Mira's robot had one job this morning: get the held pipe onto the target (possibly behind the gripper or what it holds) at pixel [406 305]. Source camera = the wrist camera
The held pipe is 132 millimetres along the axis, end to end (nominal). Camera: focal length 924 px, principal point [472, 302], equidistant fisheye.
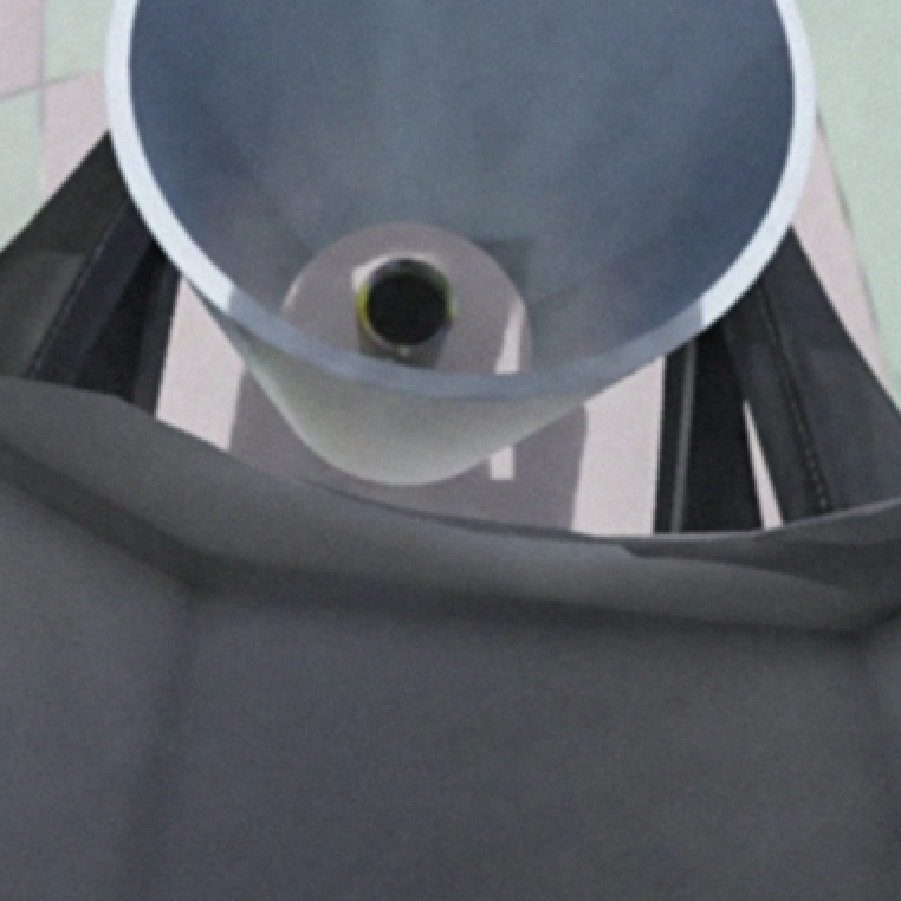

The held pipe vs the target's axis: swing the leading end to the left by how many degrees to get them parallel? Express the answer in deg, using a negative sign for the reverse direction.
-0.5
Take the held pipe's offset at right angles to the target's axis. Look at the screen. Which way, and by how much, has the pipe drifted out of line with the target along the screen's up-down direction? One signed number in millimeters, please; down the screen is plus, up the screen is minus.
+11.2 mm
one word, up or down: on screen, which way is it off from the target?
down
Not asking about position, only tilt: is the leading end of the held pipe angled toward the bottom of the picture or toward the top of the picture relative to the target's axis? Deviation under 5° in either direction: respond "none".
none
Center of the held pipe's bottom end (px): [404, 346]
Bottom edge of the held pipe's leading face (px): [402, 484]
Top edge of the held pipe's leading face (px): [406, 214]
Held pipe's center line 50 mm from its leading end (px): [416, 287]
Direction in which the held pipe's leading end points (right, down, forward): [-0.11, 0.24, 0.96]
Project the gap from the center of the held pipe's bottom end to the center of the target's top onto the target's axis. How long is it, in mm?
Unclear when looking along the axis: roughly 0 to 21 mm. A look from the side would settle it.
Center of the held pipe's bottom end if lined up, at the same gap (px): [407, 296]
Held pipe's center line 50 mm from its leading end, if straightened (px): [414, 287]
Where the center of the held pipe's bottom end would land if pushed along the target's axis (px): [402, 353]
